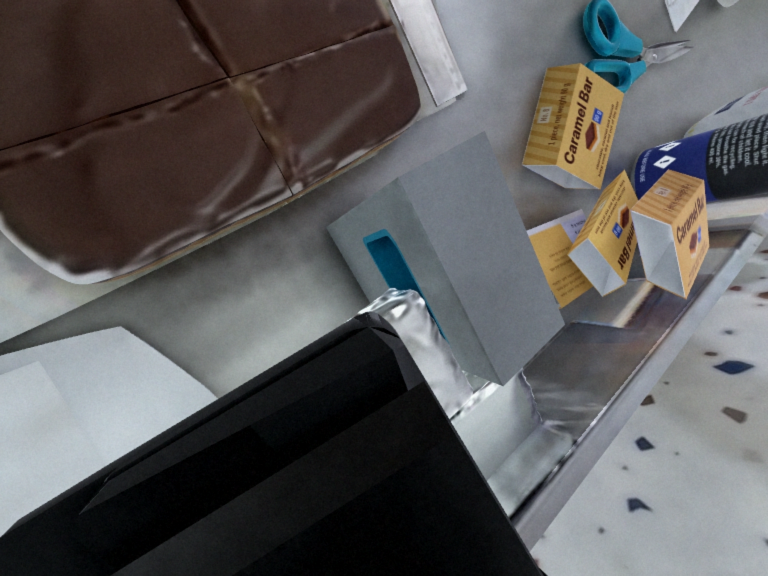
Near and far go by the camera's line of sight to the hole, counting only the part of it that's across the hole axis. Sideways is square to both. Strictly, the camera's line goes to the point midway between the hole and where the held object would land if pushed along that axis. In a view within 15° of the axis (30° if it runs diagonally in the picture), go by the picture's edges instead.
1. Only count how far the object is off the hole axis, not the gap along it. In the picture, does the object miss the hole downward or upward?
It misses downward in the picture.

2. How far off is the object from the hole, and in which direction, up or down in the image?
25.0 mm down

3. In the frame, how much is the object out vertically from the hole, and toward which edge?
25.0 mm, toward the bottom edge

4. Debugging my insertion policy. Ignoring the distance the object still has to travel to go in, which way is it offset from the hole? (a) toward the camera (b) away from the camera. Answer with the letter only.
a

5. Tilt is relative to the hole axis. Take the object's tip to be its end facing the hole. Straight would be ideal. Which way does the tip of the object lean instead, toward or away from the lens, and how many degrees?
Toward the lens, 2.4°

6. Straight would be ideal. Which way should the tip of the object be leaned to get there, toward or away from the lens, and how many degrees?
Away from the lens, 2.4°

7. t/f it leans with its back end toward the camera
false
